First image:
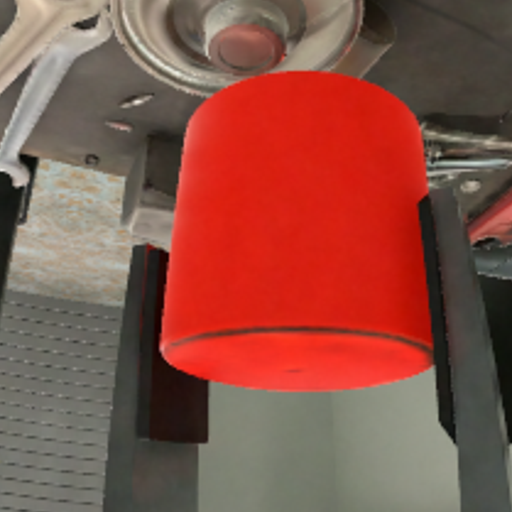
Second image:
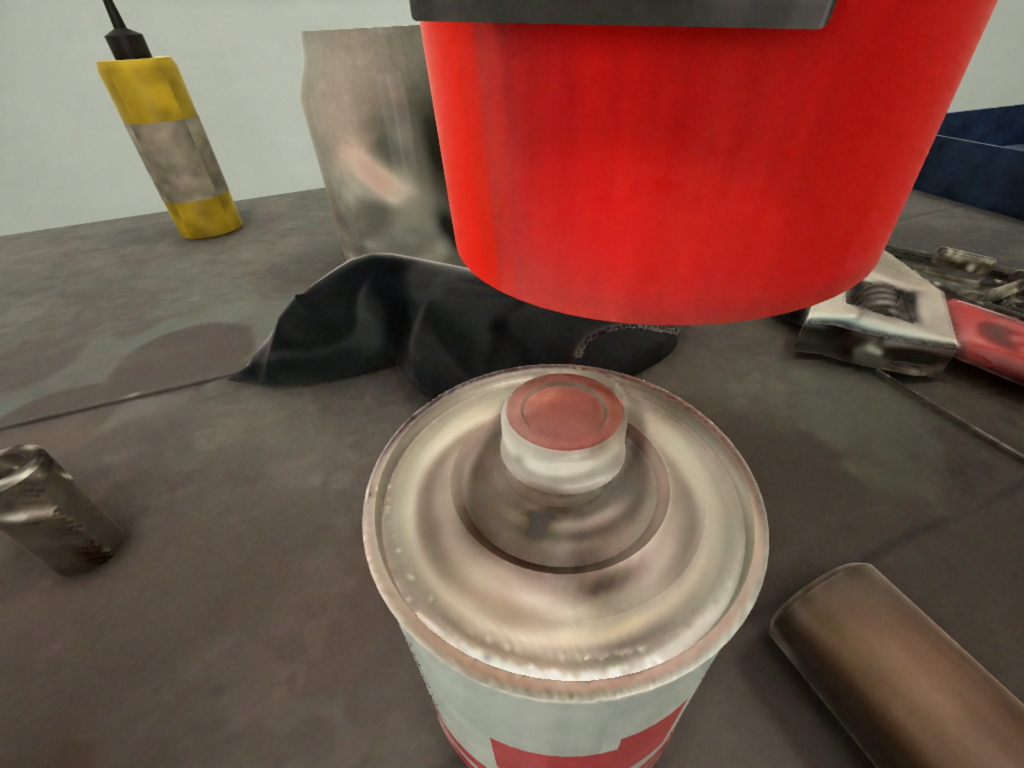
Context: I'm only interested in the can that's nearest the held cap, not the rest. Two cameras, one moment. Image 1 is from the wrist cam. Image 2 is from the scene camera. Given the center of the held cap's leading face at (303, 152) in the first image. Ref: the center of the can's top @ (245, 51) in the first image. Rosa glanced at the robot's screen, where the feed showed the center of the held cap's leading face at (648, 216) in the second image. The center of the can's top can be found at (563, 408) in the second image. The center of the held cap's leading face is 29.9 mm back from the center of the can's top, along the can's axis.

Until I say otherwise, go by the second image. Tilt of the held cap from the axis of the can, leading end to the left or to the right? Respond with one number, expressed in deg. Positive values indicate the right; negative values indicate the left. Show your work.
Leading end at (648, 216)
20 mm back along its center line: (667, 45)
If it were straight, that would be at (673, 44)
The difference has a component of 6.2 px to the left
At about 8.92 px/mm, that's 6.2 / 8.92 = 0.7 mm
Its tail end leans asin(0.7 / 20) = 2° that way, so its leading end points to the right
Answer: 2

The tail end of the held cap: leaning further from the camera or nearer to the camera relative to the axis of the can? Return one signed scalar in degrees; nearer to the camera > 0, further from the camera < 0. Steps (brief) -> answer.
If it were straight, the held cap would be seen about 71° from end-on
It's seen about 69° from end-on
Its tail end leans 71 - 69 = 2° nearer to the camera, so its leading end points further from the camera
Answer: 2

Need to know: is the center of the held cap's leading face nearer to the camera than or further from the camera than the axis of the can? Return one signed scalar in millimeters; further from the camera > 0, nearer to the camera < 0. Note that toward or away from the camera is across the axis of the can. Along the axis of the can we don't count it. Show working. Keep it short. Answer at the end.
The second image: leading end at (648, 216), can at (563, 408)
The first image: leading end at (303, 152), can at (245, 51)
Let g be the gap along the axis, d the offset away from the second image's camera, and s the offset to the right in the second image
s ≈ 10.4 mm
In the second image it looks 28.3 mm out along the axis: 0.75 g + 0.66 d - 0.06 s = 28.3
In the first image it looks 23.5 mm out along the axis: 0.71 g - 0.39 d + 0.59 s = 23.5
Solving: g = 29.9 mm, d = 9.9 mm
Answer: 9.9
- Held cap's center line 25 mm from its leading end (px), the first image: (302, 247)
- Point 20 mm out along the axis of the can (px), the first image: (244, 110)
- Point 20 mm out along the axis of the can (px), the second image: (567, 306)
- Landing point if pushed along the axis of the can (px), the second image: (625, 378)
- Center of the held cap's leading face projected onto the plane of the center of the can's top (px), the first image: (297, 60)

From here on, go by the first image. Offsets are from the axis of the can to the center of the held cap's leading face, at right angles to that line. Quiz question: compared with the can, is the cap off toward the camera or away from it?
Away from it

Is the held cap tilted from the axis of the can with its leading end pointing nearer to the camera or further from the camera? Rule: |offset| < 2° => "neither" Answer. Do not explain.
neither
